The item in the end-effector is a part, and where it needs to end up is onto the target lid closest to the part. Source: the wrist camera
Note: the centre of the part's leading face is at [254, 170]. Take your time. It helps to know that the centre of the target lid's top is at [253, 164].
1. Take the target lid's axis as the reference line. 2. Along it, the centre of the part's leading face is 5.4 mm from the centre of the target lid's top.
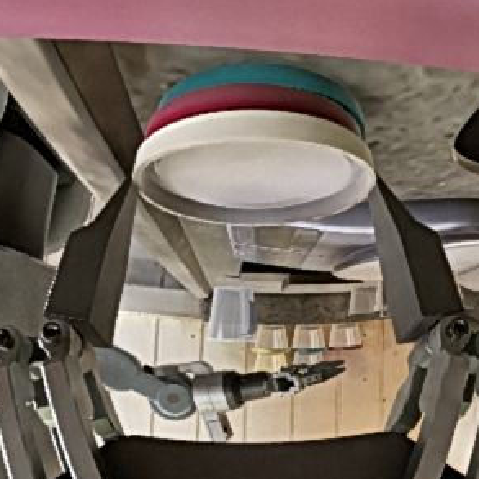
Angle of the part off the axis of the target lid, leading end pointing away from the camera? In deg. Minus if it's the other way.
1
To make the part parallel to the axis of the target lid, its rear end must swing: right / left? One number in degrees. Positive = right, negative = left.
-1
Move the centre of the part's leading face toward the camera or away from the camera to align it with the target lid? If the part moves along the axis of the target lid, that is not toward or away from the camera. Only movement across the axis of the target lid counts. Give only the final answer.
away
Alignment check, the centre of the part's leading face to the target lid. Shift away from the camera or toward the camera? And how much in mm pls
away, 7.6 mm
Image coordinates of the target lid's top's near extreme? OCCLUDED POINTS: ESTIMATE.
[254, 105]
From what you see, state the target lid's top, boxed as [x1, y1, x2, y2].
[143, 106, 363, 199]
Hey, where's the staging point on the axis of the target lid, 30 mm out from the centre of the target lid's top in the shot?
[250, 244]
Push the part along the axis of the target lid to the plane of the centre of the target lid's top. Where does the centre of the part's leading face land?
[254, 156]
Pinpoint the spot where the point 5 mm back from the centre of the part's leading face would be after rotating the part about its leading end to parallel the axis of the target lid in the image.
[254, 183]
